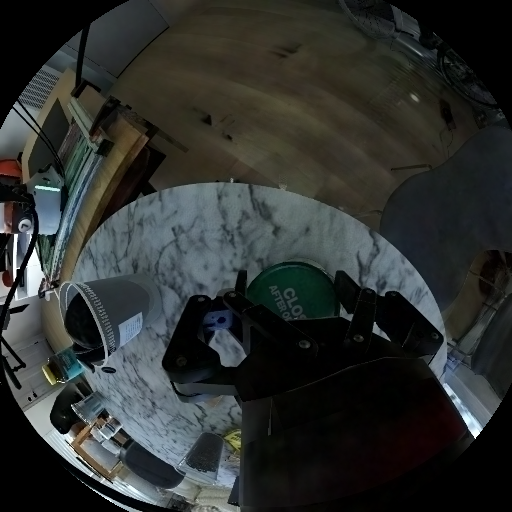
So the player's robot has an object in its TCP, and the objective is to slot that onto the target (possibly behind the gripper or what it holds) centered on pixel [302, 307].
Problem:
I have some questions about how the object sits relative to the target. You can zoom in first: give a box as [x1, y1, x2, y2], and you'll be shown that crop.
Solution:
[180, 220, 360, 400]
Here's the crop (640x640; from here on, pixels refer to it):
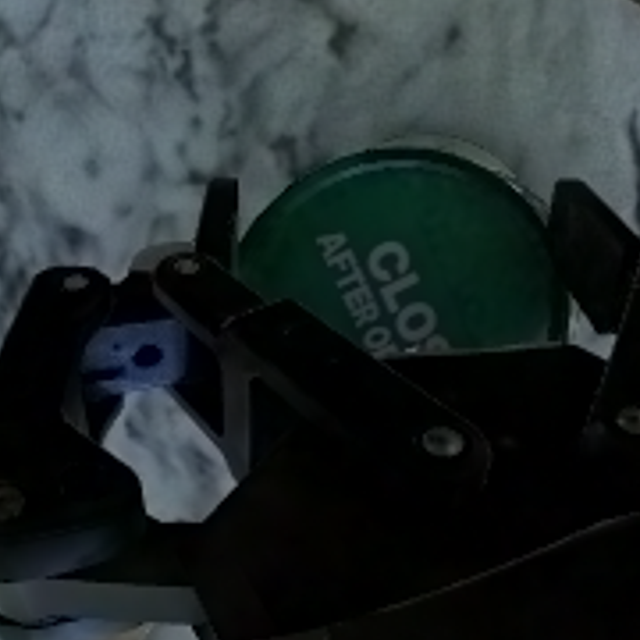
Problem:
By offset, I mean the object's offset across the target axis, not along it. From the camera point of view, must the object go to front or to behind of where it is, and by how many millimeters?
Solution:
To behind, 5.8 mm
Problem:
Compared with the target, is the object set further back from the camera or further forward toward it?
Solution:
Further forward
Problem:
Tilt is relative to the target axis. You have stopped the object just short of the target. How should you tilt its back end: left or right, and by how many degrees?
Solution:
Left, 12°
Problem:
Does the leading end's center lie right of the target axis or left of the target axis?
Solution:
Left
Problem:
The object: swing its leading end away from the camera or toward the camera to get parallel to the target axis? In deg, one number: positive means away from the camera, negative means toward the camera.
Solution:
-9
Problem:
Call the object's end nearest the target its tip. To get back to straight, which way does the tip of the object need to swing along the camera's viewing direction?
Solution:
Toward the camera
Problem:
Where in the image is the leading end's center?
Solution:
[395, 326]
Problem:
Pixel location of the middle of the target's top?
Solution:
[434, 311]
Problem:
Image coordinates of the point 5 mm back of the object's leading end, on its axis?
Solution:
[399, 330]
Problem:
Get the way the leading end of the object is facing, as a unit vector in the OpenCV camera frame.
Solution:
[-0.01, 0.06, 1.00]
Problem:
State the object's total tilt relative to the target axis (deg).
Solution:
15°
